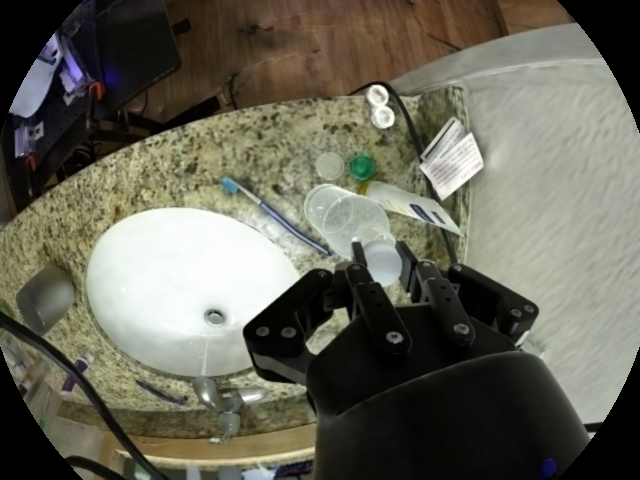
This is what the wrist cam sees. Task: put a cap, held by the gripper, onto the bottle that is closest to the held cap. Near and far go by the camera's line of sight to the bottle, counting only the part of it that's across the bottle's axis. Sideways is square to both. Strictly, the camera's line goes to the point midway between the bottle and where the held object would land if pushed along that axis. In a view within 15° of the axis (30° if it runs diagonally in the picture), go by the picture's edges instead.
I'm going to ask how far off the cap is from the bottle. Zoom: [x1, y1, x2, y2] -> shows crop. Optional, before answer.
[320, 210, 420, 310]
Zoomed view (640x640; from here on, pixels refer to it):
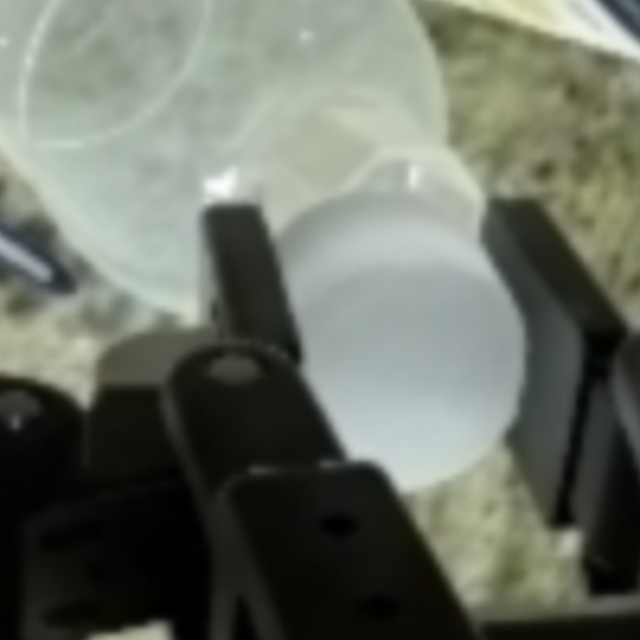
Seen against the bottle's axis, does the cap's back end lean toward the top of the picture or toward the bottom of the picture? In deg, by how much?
Down, 12°
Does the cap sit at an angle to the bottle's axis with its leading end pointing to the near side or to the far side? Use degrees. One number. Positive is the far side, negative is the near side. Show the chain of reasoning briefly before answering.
Leading end at [369, 304]
10 mm back along its center line: [386, 346]
If it were straight, that would be at [411, 341]
The difference has a component of 14.0 px to the near side
At about 7.1 px/mm, that's 14.0 / 7.1 = 2.0 mm
Its back end leans asin(2.0 / 10) = 12° that way, so its leading end points to the far side
Answer: 12
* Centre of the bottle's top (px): [402, 236]
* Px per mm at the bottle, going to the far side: 6.8
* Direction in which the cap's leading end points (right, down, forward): [0.04, -0.37, 0.93]
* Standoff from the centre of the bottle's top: 4.3 mm
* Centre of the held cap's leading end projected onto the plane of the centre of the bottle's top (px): [352, 290]
